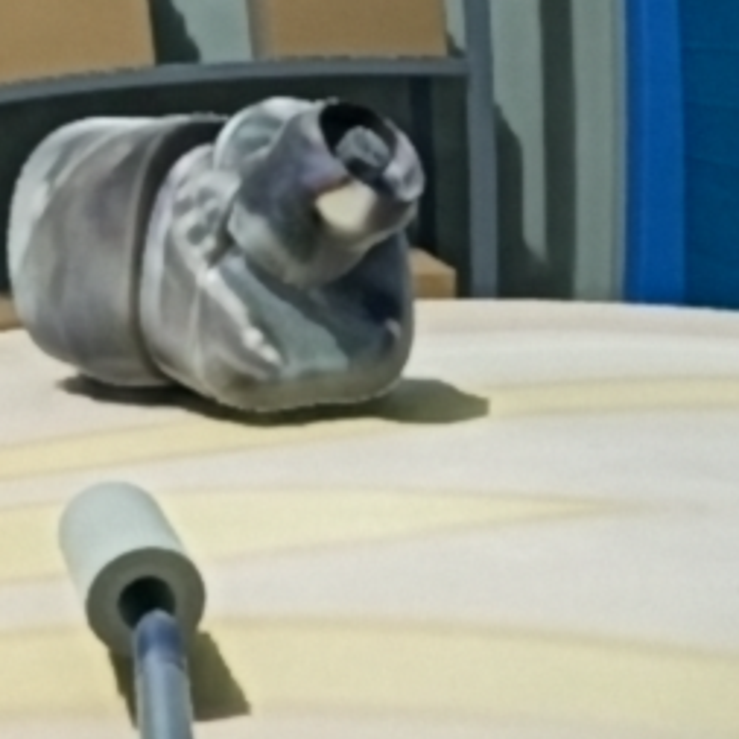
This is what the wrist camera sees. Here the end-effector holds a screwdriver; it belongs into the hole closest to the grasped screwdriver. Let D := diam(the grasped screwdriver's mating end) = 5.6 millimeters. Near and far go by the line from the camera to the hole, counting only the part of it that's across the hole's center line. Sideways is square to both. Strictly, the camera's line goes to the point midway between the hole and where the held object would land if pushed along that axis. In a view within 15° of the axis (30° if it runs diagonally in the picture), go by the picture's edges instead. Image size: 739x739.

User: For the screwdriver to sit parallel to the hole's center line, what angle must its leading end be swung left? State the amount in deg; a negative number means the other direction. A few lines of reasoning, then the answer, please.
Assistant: Leading end at (156, 623)
10 mm back along its center line: (160, 662)
If it were straight, that would be at (174, 661)
The difference has a component of 14.1 px left
At about 9.08 px/mm, that's 14.1 / 9.08 = 1.6 mm
Its back end leans asin(1.6 / 10) = 9° that way, so its leading end points right
Answer: 9
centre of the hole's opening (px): (146, 603)
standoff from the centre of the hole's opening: 5.8 mm
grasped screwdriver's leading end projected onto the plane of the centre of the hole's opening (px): (147, 603)
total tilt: 9 degrees
